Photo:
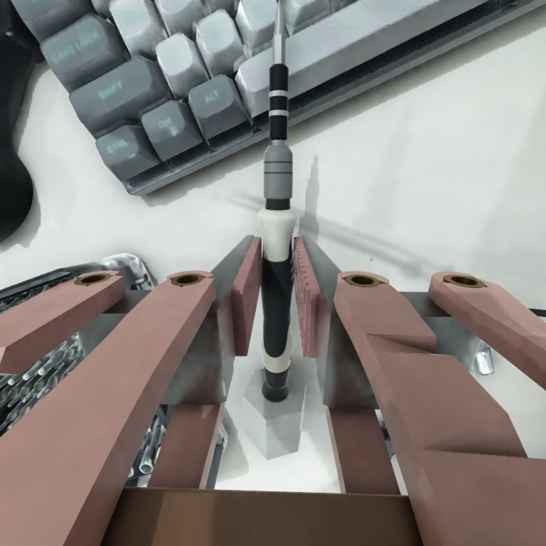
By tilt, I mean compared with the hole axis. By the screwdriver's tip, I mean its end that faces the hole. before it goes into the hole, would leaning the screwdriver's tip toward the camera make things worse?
yes
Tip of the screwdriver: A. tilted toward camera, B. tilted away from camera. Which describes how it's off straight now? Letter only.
A
